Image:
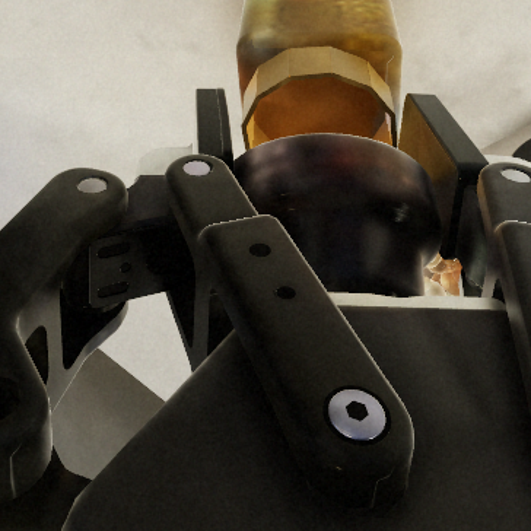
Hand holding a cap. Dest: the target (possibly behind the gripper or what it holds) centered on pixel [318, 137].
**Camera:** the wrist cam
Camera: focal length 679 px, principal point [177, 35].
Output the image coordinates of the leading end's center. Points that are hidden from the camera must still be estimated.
[321, 187]

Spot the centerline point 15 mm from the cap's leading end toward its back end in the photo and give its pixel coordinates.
[326, 249]

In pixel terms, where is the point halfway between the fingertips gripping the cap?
[307, 123]

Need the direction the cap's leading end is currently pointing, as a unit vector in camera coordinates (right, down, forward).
[0.09, -0.70, 0.71]

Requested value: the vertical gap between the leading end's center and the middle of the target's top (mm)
22

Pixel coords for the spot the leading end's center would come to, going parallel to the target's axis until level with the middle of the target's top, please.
[318, 127]

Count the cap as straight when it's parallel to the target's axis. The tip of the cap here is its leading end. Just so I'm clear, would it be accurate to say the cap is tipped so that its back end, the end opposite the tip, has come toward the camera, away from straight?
No

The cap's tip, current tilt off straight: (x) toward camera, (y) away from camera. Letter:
x

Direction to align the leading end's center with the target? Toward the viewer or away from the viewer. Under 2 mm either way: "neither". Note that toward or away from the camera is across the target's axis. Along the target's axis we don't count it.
away

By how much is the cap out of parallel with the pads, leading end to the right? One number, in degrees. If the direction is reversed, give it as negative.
4
